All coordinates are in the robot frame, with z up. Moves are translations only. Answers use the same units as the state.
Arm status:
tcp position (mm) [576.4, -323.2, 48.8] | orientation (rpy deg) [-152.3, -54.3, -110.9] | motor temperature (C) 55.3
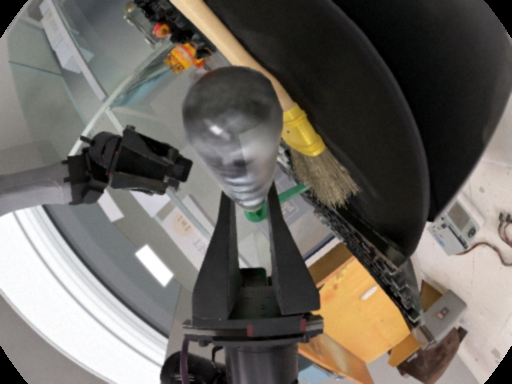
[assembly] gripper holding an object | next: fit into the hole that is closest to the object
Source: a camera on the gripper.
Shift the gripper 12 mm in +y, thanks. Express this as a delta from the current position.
[0.0, 12.0, 0.0]
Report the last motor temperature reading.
55.3 C
